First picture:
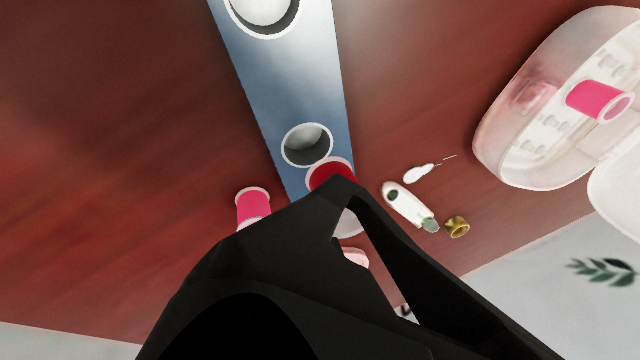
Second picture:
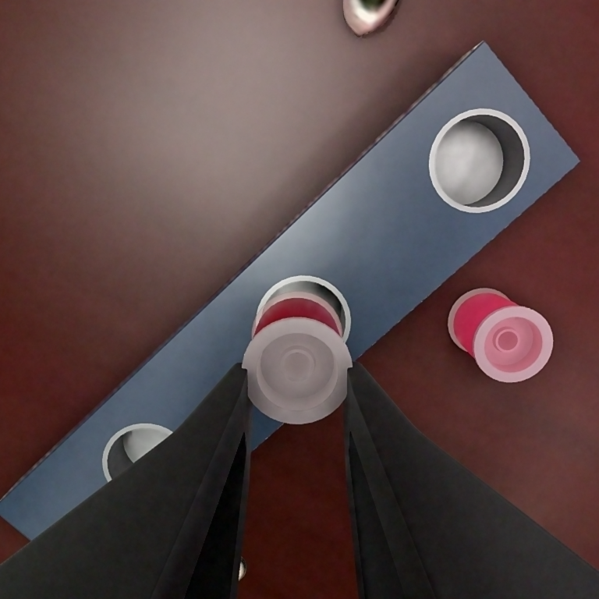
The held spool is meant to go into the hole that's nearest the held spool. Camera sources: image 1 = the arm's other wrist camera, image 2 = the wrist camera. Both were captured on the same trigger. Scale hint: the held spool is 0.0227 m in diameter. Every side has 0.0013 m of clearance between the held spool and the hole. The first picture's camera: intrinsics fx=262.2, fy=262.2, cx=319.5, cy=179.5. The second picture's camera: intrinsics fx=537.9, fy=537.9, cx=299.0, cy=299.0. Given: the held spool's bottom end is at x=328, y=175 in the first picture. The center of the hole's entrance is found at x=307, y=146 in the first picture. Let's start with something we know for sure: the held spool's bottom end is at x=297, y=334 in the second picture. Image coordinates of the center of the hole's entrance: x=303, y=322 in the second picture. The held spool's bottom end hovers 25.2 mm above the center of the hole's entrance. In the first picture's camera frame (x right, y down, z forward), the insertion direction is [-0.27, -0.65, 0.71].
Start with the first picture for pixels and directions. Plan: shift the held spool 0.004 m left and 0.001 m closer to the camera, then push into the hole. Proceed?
Yes. It's already straight, so go ahead.
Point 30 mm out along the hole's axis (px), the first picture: x=323, y=183
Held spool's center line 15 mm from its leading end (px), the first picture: x=338, y=198
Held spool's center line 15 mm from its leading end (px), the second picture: x=297, y=353
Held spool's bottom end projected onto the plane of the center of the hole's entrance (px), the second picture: x=296, y=311
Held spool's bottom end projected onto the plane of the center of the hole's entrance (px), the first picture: x=314, y=145
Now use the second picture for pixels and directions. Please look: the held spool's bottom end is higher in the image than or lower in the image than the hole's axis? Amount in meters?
0.003 m higher
